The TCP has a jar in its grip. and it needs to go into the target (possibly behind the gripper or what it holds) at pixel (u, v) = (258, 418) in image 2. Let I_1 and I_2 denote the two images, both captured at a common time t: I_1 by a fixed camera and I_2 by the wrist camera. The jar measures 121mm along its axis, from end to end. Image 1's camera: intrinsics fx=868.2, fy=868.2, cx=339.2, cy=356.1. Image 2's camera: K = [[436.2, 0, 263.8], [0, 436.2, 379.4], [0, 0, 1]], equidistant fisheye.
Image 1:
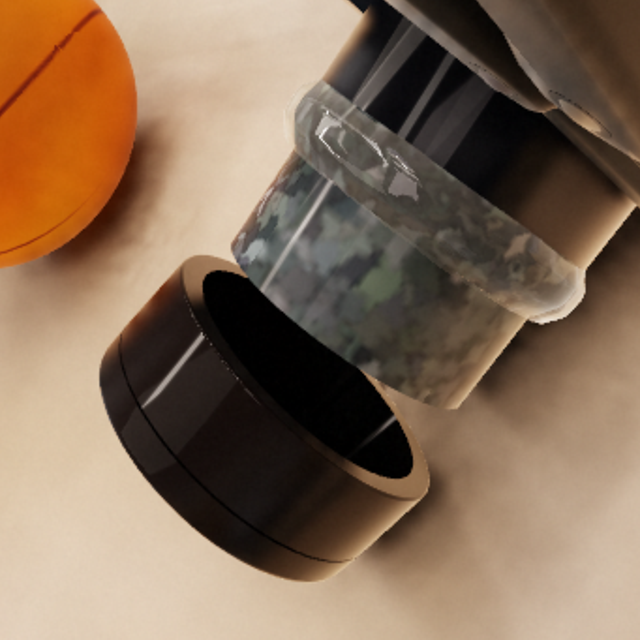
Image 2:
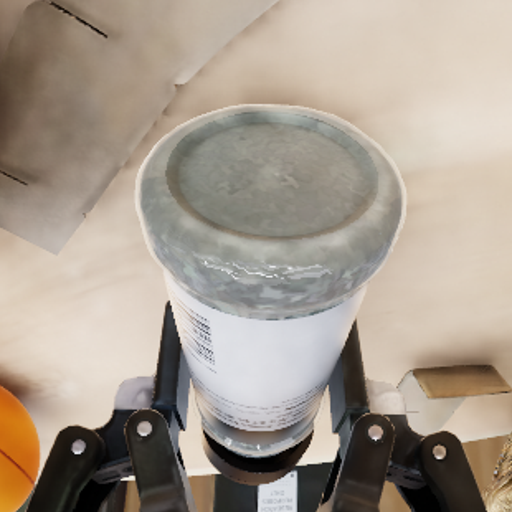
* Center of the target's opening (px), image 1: (312, 370)
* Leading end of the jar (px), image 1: (348, 320)
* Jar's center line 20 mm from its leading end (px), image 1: (428, 210)
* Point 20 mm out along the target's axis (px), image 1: (405, 275)
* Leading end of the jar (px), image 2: (257, 409)
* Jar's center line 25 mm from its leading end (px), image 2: (258, 385)
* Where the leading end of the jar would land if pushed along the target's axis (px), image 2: (254, 418)
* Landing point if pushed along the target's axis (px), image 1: (307, 361)

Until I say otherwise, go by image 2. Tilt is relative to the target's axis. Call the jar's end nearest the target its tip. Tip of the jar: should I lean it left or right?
Left.

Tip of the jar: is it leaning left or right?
Right.

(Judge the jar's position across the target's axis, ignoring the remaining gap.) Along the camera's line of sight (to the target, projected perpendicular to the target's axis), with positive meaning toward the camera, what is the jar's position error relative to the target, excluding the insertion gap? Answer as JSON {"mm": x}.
{"mm": 0.6}

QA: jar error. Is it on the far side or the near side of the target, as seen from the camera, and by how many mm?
Near side, 0.6 mm

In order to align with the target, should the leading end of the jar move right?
Yes

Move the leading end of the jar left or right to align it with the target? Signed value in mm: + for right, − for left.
1.9

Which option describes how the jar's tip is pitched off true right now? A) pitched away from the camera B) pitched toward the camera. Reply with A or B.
A

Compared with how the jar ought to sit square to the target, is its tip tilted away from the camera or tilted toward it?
Away from the camera
